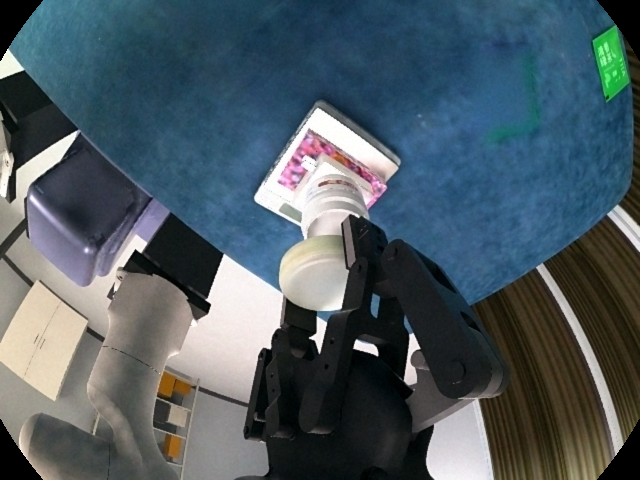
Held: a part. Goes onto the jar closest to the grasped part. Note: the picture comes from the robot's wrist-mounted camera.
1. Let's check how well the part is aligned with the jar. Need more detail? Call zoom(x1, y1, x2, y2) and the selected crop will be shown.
zoom(260, 180, 400, 320)
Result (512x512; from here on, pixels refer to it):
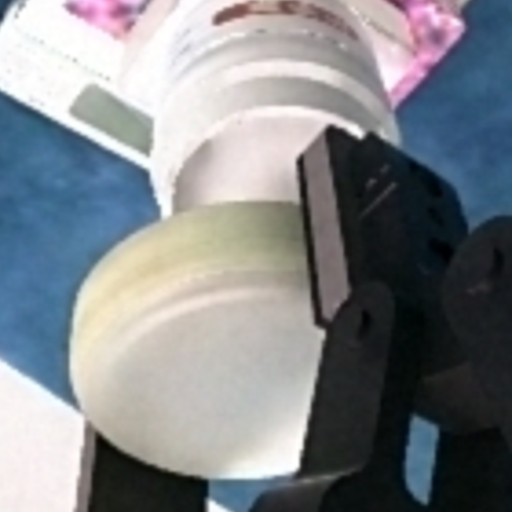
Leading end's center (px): (244, 327)
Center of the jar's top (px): (280, 206)
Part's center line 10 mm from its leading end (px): (249, 376)
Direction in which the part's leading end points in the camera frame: [-0.06, -0.68, 0.74]
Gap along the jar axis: 30 mm
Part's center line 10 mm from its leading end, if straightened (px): (245, 374)
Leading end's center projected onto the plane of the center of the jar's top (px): (241, 210)
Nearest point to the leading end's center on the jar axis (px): (288, 323)

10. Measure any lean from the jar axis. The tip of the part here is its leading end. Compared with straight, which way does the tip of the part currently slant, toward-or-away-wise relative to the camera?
Toward the camera

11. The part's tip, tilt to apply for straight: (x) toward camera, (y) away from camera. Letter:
y

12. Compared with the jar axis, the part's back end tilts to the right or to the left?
Right
